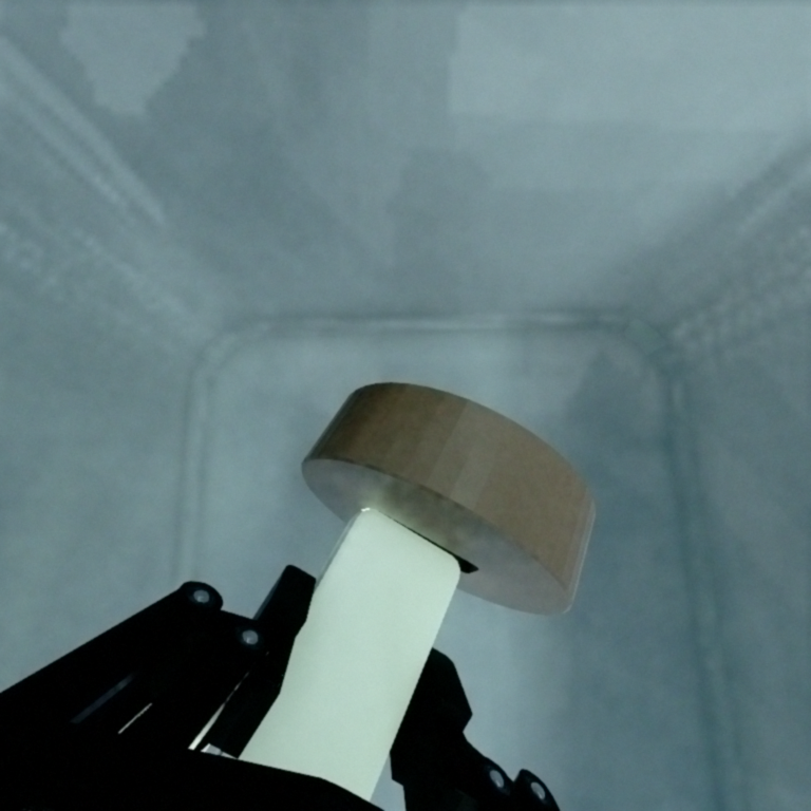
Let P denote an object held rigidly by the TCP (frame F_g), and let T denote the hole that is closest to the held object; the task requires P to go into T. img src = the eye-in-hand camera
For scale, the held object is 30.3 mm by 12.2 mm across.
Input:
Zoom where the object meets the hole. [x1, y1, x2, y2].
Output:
[150, 310, 590, 750]
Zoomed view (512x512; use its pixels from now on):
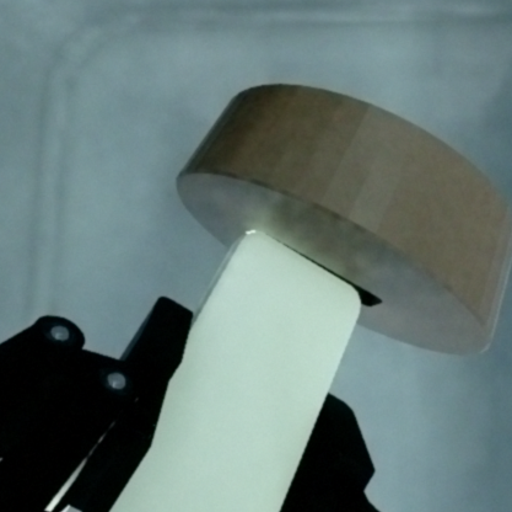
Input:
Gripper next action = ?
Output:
Turn the object 8° anticlockwise, as seen from its back end. Shift the object 4 mm to the right and 5 mm away from the viewer. Then guide it straight in.
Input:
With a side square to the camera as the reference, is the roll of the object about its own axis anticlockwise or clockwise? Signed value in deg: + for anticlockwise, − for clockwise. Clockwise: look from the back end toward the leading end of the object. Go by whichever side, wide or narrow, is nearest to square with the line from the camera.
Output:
-12
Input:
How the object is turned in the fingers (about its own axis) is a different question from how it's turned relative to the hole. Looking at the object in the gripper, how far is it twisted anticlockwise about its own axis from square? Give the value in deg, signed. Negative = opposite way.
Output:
3
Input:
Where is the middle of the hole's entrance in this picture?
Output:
(315, 270)
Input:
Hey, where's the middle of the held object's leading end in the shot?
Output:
(302, 261)
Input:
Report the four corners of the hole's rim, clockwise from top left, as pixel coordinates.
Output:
(259, 229), (385, 301), (368, 307), (255, 242)
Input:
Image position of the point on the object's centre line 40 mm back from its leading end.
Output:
(205, 459)
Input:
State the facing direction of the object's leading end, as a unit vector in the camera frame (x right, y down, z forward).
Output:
[0.45, -0.76, 0.47]
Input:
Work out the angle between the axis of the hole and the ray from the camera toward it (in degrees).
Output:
77°
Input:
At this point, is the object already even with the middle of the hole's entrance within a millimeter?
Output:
Yes
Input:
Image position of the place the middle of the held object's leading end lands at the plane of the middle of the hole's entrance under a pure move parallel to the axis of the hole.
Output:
(303, 257)
